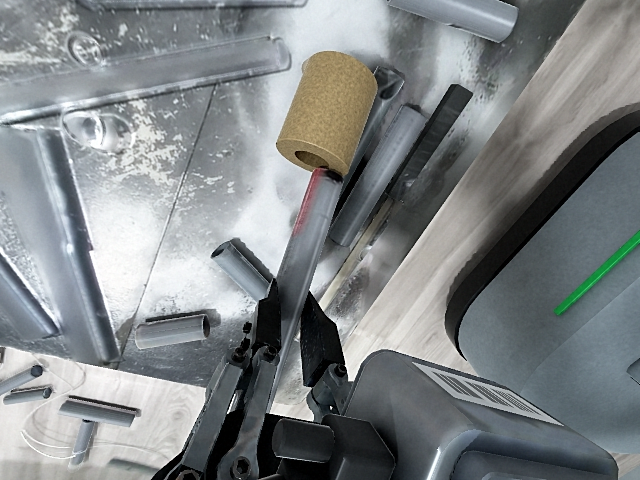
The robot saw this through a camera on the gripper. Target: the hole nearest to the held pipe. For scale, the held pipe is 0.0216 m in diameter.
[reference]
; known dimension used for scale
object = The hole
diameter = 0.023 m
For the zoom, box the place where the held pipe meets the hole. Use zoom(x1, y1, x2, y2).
zoom(210, 110, 370, 270)
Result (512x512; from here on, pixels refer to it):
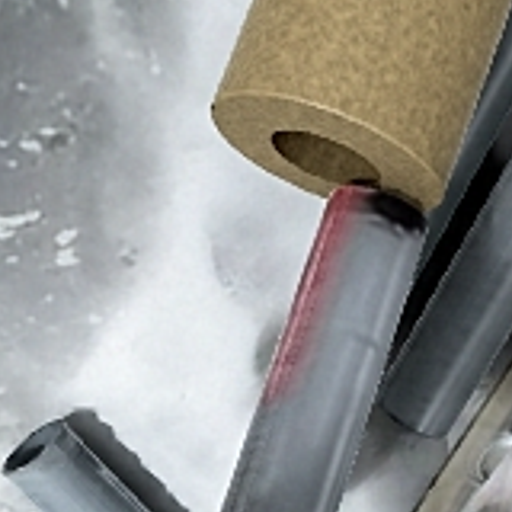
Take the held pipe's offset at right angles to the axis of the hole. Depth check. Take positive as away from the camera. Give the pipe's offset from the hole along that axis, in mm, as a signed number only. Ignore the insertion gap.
+9.0
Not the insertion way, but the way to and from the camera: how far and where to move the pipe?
9.0 mm closer to the camera
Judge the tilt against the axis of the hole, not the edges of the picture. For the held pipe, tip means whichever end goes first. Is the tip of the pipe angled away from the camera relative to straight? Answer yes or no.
yes
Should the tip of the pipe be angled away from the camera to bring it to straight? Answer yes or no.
no
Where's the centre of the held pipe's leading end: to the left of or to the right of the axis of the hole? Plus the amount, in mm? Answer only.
right, 13.6 mm
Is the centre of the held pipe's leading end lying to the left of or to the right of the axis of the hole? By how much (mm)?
right, 13.6 mm
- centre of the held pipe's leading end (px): (378, 213)
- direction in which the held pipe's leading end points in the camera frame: [0.30, -0.93, 0.19]
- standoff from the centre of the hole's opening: 3.4 mm
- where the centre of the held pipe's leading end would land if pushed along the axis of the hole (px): (384, 198)
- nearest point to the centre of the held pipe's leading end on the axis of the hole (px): (320, 175)
